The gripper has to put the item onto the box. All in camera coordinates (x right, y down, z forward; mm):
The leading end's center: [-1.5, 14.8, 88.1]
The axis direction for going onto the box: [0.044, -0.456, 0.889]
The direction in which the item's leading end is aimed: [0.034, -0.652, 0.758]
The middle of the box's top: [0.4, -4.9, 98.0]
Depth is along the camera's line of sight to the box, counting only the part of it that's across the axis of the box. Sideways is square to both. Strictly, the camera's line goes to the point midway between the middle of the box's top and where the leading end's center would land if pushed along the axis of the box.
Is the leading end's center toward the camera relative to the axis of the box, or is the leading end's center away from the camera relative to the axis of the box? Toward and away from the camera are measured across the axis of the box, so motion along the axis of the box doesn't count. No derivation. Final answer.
Away
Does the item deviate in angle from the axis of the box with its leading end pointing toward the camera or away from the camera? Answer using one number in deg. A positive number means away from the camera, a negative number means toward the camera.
-13
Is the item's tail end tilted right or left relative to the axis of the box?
Right
